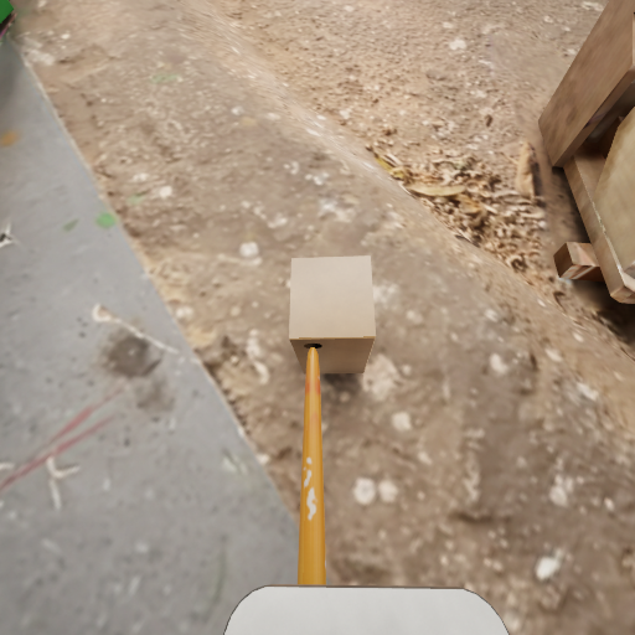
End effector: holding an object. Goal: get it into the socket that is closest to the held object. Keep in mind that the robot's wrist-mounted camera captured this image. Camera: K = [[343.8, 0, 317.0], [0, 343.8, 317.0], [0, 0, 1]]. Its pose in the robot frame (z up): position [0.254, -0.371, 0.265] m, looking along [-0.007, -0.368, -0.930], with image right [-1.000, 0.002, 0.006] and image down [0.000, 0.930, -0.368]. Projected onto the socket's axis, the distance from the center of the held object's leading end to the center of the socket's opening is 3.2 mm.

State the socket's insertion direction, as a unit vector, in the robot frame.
[0.00, -1.00, 0.00]
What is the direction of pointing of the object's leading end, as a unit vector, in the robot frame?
[0.00, -1.00, -0.01]
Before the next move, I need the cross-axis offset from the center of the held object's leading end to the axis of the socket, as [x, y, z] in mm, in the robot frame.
[0.0, 0.0, -7.9]
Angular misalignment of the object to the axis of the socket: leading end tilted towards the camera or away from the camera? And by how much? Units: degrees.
0 degrees
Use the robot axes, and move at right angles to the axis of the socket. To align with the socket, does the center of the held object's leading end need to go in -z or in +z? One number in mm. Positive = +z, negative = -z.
-7.9
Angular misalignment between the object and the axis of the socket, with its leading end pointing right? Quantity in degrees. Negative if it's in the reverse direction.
0
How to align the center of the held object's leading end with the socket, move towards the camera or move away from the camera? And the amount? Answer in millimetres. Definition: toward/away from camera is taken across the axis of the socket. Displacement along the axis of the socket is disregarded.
away, 7.9 mm
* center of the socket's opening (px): (313, 346)
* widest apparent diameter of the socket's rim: 18 px
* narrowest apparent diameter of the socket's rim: 5 px
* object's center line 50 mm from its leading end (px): (312, 472)
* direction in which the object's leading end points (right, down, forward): [0.00, -0.93, 0.37]
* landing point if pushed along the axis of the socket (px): (312, 340)
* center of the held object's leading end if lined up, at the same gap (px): (313, 352)
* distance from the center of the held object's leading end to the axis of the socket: 7.9 mm
